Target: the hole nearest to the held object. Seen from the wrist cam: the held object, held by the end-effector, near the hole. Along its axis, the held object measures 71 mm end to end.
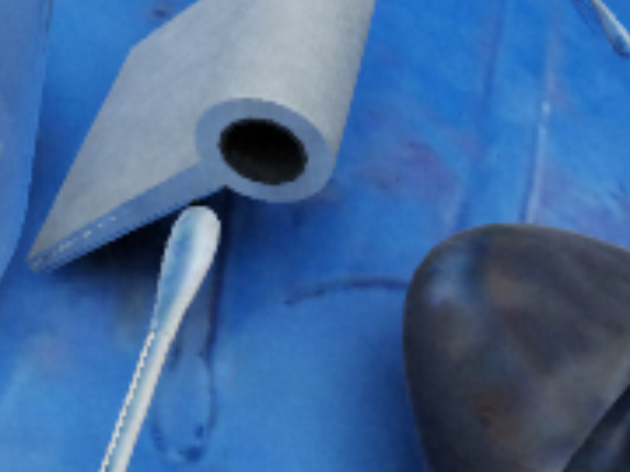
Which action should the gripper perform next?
Swing the held object's tail end 8 degrees closer to the camera, pivoting on its leading end. Shift the held object 3.3 mm right and 8.1 mm closer to the camera. Then guide it straight in.
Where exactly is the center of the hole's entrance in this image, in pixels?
(262, 152)
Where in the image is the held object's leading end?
(203, 211)
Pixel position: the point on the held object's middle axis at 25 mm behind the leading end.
(126, 432)
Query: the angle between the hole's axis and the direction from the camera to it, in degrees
43 degrees
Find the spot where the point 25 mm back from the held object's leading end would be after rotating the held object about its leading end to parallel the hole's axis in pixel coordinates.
(127, 414)
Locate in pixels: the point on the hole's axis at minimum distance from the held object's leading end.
(256, 169)
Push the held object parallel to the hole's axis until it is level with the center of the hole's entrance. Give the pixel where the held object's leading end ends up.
(210, 194)
